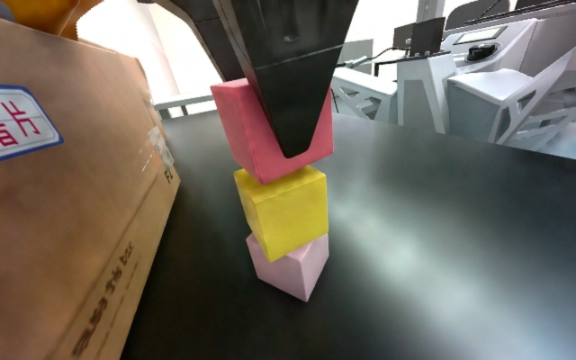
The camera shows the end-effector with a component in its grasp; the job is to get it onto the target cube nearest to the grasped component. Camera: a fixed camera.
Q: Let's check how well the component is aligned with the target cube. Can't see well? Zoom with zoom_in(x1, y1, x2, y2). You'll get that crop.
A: zoom_in(200, 70, 400, 270)
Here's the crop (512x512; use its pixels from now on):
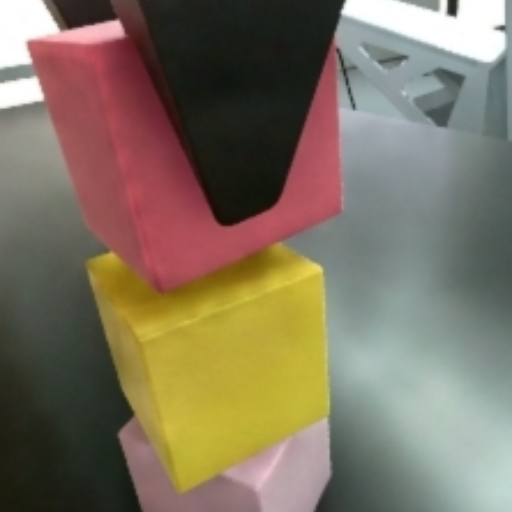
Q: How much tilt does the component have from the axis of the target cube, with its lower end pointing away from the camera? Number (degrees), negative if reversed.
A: 3
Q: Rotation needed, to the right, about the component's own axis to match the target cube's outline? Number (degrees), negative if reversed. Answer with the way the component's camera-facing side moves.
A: -4
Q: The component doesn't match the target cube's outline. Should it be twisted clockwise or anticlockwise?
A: clockwise
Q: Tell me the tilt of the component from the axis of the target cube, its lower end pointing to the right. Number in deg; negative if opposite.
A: 1
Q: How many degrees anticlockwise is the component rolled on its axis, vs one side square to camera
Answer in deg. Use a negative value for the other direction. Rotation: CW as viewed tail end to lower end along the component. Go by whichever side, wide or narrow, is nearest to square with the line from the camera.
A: 25
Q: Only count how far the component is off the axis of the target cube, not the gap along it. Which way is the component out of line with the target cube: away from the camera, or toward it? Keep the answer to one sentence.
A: It is out of line away from the camera.
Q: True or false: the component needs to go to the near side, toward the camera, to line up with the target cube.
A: True
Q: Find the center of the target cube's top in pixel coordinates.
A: (193, 262)
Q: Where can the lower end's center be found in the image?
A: (206, 223)
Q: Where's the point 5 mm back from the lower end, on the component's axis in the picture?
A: (201, 198)
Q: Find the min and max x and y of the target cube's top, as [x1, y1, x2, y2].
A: [82, 212, 326, 339]
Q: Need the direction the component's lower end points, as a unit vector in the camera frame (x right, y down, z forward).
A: [0.15, 0.84, 0.53]
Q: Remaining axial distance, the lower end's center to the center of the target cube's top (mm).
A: 6.3 mm
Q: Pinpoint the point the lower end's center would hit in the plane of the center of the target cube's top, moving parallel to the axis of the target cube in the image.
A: (211, 253)
